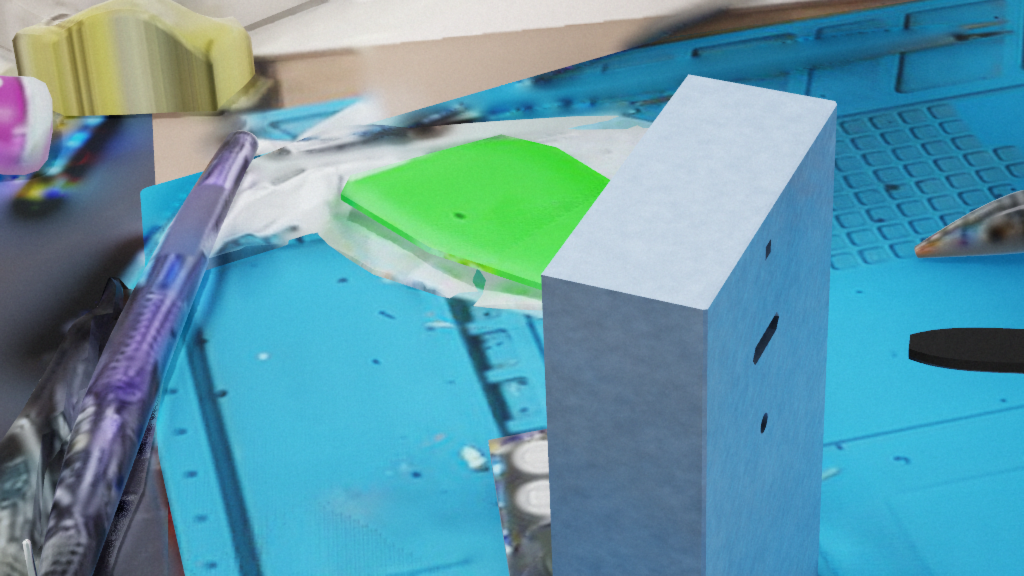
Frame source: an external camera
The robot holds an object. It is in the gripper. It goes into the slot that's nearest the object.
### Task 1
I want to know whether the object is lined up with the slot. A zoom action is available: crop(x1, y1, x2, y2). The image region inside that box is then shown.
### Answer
crop(654, 120, 1024, 490)
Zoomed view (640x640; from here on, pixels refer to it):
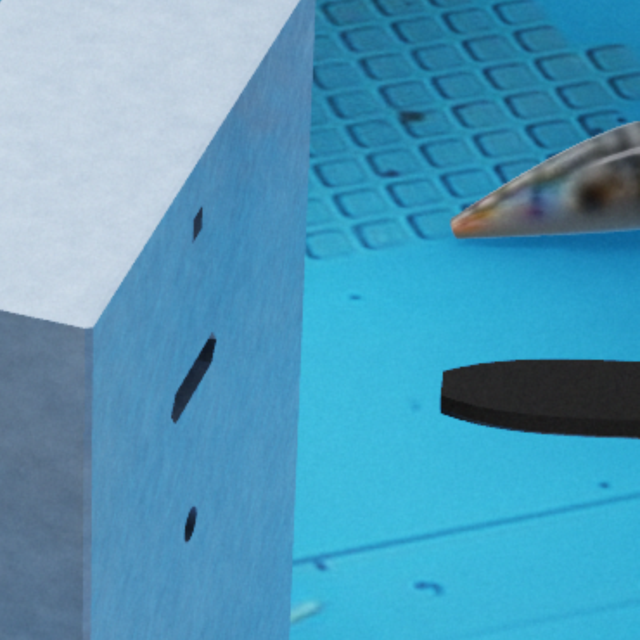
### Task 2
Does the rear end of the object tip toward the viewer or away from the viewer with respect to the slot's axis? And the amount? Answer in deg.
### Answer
Away, 8°
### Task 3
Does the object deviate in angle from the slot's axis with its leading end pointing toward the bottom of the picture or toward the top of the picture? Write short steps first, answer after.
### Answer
Leading end at x=441, y=392
10 mm back along its center line: x=546, y=396
If it were straight, that would be at x=542, y=413
The difference has a component of 18.1 px toward the top of the picture
At about 10.42 px/mm, that's 18.1 / 10.42 = 1.7 mm
Its rear end leans asin(1.7 / 10) = 10° that way, so its leading end points toward the bottom of the picture
So: Down
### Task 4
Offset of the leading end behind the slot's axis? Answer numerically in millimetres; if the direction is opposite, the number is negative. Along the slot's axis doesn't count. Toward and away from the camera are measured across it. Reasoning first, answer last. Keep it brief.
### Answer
Leading end at x=441, y=392, slot at x=193, y=377
Gap along the axis ≈ 24.0 mm
Pushed straight in, it lands at x=205, y=341
Its miss has a component of 3.0 px away from the viewer
Scale that way ≈ 2.56 px/mm
Offset = 3.0 / 2.56 = 1.2 mm
So: 1.2
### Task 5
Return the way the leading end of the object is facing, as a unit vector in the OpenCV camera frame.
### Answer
[-0.98, -0.04, 0.22]
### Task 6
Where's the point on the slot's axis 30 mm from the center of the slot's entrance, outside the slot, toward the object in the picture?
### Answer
x=491, y=442
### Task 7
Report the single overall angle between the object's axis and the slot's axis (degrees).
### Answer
13°
